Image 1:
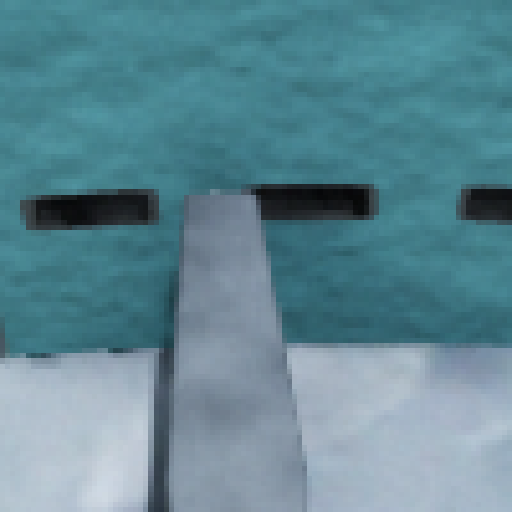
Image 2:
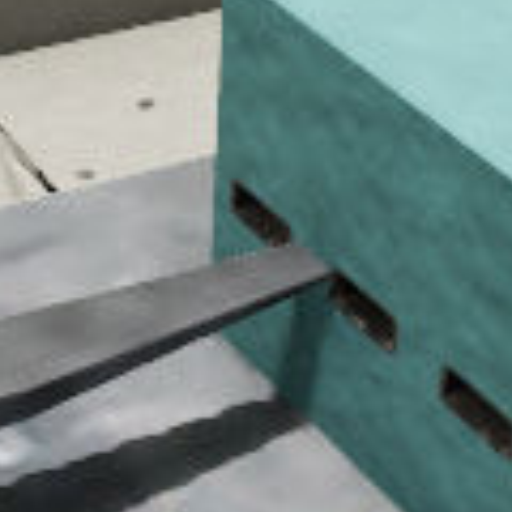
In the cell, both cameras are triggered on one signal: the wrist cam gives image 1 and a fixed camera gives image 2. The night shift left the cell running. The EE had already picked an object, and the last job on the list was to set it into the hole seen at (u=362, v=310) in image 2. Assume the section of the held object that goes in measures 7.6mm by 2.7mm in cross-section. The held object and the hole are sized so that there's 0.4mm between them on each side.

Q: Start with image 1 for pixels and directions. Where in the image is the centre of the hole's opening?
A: (308, 202)

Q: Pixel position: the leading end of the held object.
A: (220, 195)

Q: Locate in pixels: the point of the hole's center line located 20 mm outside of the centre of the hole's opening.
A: (323, 391)

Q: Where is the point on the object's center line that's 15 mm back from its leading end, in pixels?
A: (228, 334)

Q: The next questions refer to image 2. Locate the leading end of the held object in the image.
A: (315, 259)

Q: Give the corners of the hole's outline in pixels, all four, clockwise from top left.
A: (335, 268), (394, 320), (390, 353), (332, 301)

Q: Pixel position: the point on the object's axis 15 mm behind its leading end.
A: (165, 312)

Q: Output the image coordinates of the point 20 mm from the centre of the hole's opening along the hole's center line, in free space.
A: (157, 387)

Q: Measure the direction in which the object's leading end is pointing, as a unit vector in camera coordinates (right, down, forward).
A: [0.81, -0.32, 0.50]

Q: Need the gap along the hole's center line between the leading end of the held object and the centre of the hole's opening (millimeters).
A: 1

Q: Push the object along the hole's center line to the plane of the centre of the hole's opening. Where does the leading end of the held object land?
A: (321, 257)

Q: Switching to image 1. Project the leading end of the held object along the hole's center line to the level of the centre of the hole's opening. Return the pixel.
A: (219, 189)

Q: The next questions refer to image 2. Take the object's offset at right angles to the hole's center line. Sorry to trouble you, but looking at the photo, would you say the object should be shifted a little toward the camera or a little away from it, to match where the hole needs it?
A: toward

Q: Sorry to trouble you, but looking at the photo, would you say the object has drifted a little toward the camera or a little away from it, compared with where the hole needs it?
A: away

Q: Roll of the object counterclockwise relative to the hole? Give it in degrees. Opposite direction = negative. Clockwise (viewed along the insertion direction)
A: -1
